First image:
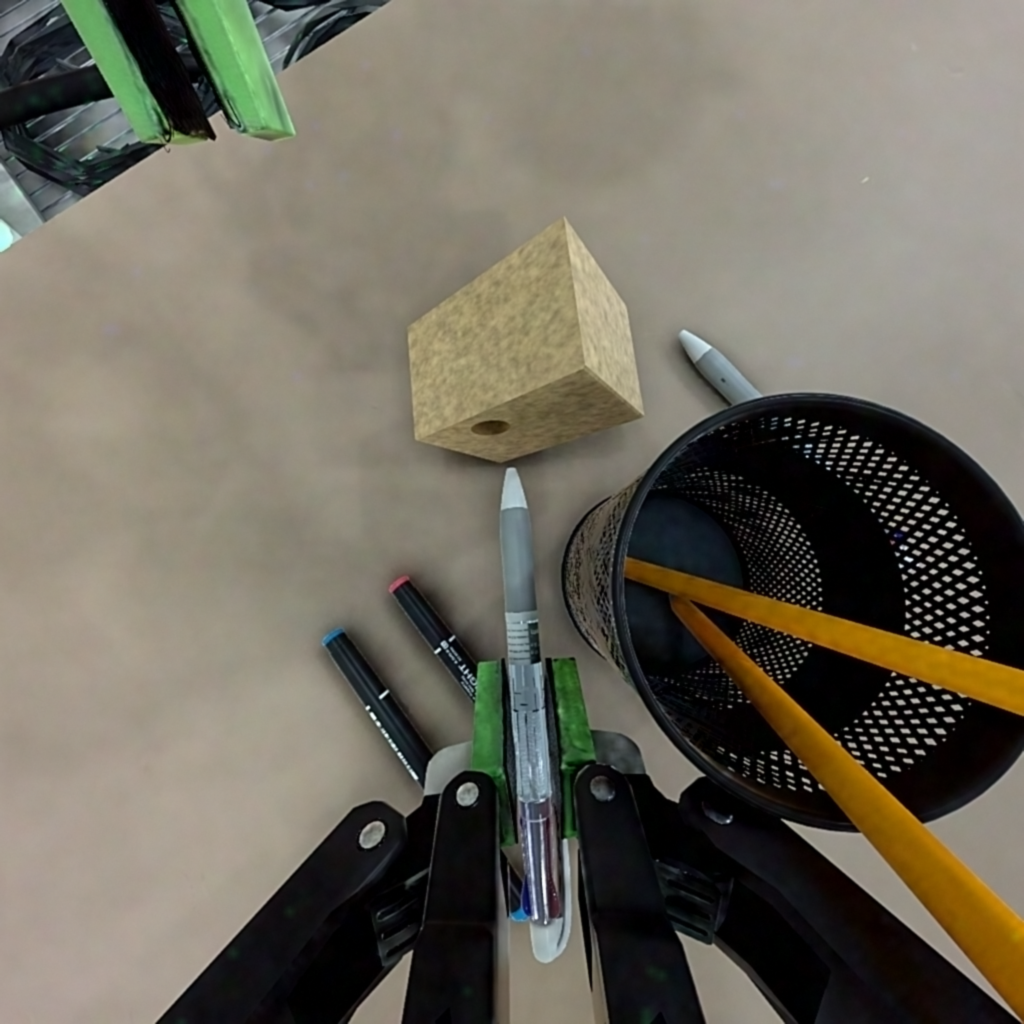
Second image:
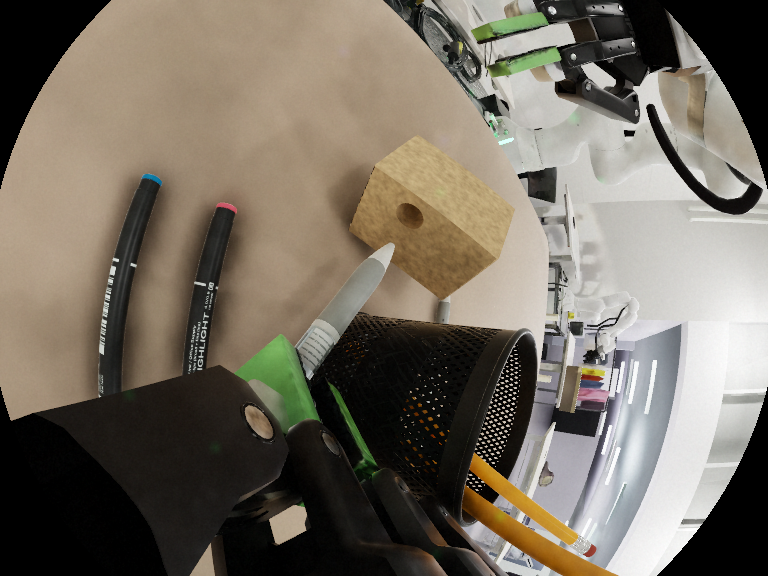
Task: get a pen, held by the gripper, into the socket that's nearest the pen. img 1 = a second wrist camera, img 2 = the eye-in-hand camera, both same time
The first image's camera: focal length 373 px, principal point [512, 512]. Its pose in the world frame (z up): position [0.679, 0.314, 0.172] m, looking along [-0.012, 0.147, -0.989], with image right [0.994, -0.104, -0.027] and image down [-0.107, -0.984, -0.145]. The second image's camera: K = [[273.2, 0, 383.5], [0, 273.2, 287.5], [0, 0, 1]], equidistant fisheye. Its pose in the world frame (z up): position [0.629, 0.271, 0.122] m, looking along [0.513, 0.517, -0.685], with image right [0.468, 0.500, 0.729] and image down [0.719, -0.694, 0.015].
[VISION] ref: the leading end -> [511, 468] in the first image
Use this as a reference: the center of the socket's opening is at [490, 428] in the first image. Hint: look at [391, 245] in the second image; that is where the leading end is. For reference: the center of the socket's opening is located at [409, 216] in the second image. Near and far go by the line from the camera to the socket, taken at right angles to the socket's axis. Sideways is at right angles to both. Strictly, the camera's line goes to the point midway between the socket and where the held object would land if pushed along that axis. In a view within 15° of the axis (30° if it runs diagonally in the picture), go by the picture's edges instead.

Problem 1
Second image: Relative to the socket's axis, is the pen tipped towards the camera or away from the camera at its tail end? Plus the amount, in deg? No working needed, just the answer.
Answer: Towards, 5 degrees
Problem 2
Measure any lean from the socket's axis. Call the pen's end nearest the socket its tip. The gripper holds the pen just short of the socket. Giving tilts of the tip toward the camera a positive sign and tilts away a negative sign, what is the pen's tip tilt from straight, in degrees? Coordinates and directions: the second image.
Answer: -5°
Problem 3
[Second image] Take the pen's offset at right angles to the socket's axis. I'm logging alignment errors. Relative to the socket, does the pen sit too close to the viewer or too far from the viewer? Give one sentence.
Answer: It sits too far from the viewer.
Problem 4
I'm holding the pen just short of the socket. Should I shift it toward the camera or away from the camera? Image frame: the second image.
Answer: I should shift it toward the camera.
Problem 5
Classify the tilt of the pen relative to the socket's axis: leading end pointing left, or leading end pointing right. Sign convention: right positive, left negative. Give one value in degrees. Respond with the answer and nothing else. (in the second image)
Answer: 0
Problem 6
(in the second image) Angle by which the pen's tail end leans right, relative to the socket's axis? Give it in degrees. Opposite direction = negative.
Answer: 0
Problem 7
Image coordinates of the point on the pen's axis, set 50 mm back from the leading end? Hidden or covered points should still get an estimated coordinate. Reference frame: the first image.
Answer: [520, 610]
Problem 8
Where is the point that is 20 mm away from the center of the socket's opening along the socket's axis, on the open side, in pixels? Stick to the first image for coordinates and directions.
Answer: [496, 482]
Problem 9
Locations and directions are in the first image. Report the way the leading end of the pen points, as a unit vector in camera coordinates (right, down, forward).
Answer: [-0.06, -0.97, 0.22]
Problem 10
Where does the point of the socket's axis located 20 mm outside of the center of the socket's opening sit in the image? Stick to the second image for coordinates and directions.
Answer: [388, 241]
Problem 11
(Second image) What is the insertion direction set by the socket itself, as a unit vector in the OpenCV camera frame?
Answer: [0.50, -0.69, 0.52]
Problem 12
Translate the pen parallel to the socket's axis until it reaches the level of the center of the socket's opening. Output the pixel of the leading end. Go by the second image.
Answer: [406, 227]
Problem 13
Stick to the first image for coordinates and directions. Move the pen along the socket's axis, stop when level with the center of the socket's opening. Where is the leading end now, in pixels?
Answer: [507, 431]
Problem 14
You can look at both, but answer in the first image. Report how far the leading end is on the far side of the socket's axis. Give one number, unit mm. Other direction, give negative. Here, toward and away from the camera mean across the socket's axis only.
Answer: 5.1
